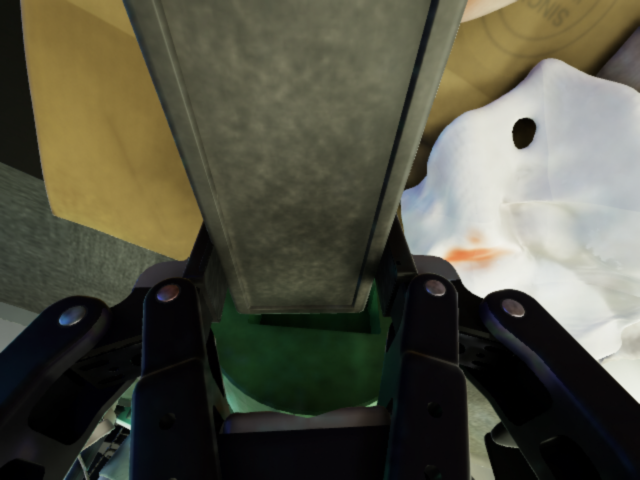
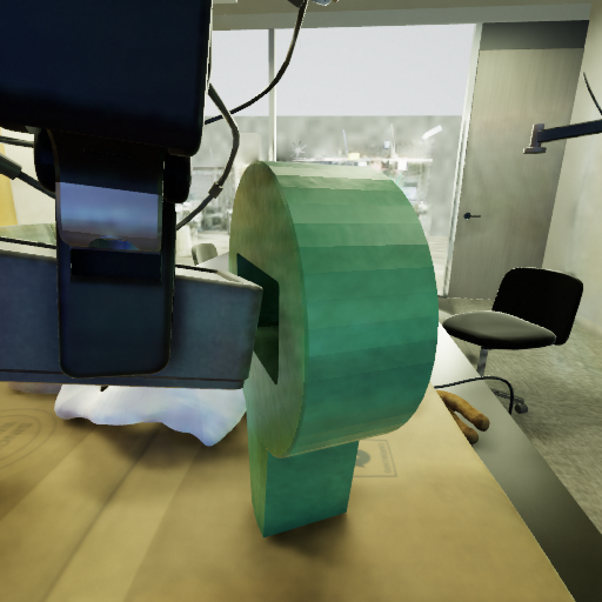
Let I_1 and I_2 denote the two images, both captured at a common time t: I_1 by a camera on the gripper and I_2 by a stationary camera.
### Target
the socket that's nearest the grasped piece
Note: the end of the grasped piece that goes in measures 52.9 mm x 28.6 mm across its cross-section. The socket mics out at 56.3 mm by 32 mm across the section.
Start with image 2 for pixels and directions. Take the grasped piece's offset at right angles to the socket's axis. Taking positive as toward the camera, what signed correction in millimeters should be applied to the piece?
-6.5 mm
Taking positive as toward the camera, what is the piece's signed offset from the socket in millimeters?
+6.5 mm
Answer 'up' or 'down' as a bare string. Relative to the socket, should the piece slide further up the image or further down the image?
up
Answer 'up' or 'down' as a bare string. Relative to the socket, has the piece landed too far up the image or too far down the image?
down
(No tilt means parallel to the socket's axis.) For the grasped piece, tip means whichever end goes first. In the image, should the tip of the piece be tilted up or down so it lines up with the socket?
up
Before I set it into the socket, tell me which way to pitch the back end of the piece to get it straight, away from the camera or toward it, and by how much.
Away from the camera by 3°
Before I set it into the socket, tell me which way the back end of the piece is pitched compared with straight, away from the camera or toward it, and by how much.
Toward the camera by 3°
